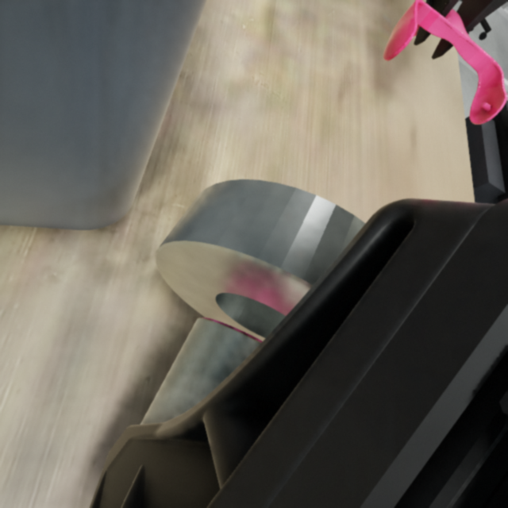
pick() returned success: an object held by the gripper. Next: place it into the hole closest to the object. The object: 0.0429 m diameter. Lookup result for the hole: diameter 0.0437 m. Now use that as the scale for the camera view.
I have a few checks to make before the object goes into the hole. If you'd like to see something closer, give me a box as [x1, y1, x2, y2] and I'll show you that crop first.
[180, 250, 360, 430]
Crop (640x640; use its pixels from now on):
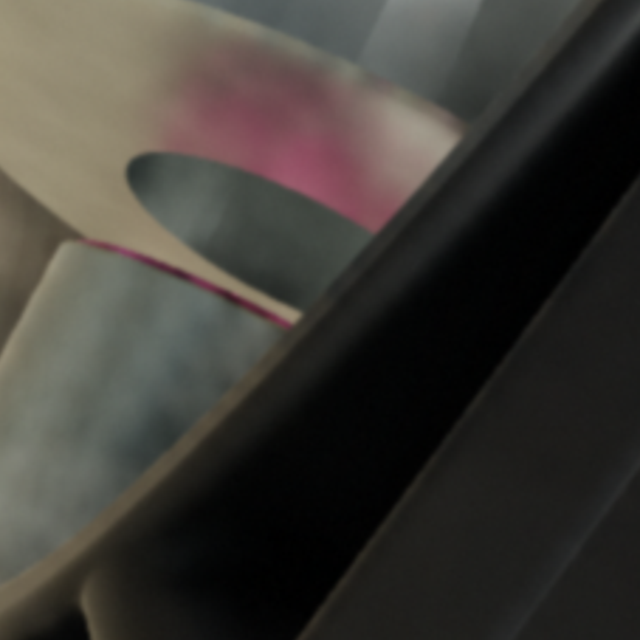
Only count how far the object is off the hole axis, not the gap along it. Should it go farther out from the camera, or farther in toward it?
Farther in toward the camera, 1.9 mm.
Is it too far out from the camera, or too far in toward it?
Too far out from the camera, 1.9 mm.
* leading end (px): (229, 320)
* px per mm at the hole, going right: 8.5
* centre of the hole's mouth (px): (287, 255)
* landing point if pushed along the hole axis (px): (264, 248)
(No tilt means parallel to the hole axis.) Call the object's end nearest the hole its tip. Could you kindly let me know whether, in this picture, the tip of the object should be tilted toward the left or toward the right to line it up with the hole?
The tip should be tilted toward the right.
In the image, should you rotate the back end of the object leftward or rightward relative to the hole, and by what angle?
Leftward, 2°
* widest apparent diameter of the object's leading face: 374 px
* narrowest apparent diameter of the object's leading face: 49 px
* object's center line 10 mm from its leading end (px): (191, 402)
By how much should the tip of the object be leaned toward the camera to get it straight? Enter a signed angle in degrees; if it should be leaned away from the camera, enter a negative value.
-5°
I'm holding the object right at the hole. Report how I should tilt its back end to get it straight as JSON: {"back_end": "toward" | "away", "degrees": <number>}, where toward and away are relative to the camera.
{"back_end": "toward", "degrees": 5}
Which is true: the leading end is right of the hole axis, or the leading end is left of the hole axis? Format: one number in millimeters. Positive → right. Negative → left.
-2.8
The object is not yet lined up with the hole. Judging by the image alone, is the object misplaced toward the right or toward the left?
Toward the left
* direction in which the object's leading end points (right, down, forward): [0.42, -0.82, 0.38]
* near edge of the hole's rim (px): (316, 200)
